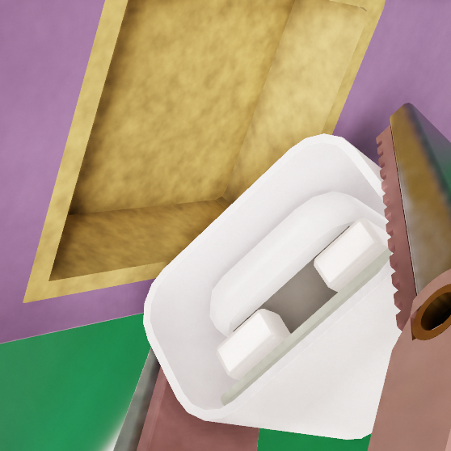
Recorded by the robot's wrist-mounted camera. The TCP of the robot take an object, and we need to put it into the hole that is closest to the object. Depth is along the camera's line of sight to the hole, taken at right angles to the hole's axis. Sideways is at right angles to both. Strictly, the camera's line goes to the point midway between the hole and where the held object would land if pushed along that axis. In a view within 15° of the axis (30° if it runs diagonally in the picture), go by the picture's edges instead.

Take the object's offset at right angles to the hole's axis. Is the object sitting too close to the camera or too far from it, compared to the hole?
Too far

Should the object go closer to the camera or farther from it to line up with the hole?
Closer

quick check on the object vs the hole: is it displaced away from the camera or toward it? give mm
away from the camera, 24 mm

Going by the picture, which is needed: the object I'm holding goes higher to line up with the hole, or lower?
higher

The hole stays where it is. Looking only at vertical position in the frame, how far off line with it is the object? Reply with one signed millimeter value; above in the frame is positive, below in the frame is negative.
-7 mm

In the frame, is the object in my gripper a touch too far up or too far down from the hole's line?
down

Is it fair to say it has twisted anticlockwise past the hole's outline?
No

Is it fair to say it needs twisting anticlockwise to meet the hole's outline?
Yes

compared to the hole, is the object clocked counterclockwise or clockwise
clockwise

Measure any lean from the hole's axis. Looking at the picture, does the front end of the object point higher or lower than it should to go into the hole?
higher

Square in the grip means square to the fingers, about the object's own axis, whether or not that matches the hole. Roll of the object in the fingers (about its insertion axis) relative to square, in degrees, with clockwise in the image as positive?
6°

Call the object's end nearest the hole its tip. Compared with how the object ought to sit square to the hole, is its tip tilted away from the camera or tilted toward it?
Away from the camera
